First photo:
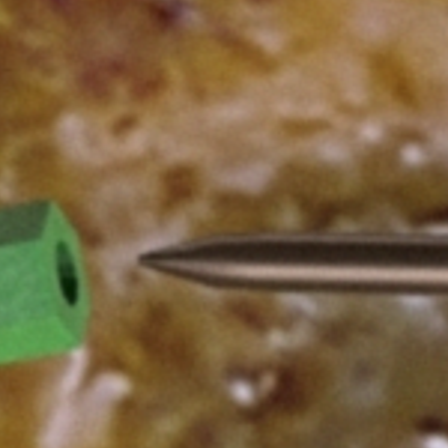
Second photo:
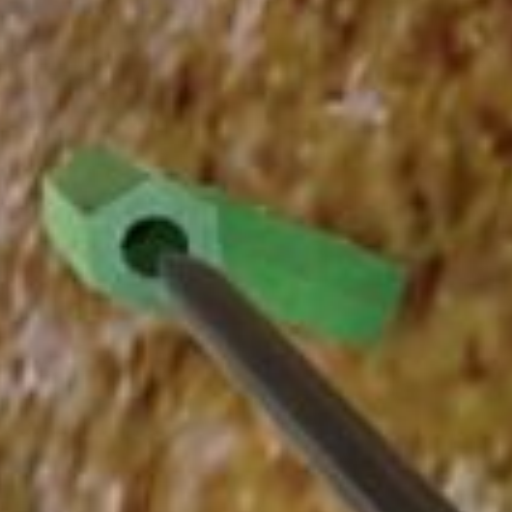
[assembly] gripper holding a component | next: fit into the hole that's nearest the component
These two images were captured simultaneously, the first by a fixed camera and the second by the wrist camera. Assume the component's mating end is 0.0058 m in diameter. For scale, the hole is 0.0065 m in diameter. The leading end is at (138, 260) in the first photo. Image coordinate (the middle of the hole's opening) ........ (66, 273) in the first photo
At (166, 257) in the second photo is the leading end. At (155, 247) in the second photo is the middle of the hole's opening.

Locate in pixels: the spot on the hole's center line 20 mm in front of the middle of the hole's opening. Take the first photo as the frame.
(270, 234)
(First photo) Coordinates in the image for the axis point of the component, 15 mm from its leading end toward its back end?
(298, 262)
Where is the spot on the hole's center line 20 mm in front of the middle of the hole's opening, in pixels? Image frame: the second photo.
(187, 275)
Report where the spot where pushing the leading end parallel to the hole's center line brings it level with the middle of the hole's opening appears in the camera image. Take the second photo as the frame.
(155, 248)
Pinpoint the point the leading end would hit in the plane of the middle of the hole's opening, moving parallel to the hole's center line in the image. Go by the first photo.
(66, 273)
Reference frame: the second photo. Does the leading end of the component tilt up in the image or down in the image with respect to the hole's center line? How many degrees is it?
Up, 12°
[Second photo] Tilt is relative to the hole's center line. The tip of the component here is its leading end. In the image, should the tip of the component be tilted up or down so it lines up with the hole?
down
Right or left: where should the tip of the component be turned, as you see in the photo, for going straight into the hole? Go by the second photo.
right
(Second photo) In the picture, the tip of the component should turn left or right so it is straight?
right
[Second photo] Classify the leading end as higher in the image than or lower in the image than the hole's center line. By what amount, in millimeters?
Lower, 0.1 mm
